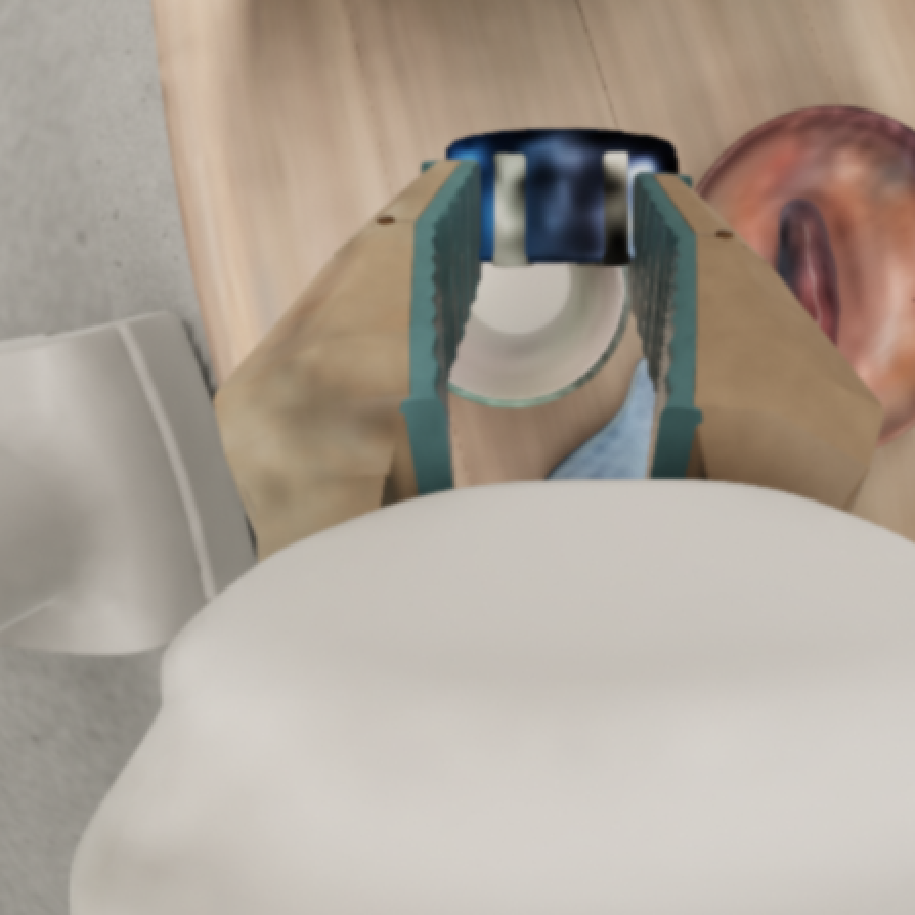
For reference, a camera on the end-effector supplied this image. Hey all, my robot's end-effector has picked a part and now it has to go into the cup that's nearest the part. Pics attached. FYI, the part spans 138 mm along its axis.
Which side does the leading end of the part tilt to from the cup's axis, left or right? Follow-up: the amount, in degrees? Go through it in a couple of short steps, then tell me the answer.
Leading end at (553, 227)
50 mm back along its center line: (555, 219)
If it were straight, that would be at (557, 221)
The difference has a component of 2.5 px left
At about 2.85 px/mm, that's 2.5 / 2.85 = 0.9 mm
Its back end leans asin(0.9 / 50) = 1° that way, so its leading end points right
Final answer: 1° right

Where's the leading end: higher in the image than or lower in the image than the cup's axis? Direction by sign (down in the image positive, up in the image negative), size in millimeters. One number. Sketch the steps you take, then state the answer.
Leading end at (553, 227), cup at (511, 290)
Gap along the axis ≈ 9.8 mm
Pushed straight in, it lands at (552, 228)
Its miss has a component of 62.6 px up in the image
Scale that way ≈ 2.3 px/mm
Offset = 62.6 / 2.3 = 27.2 mm
Final answer: -27.2

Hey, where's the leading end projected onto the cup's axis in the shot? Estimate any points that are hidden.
(510, 291)
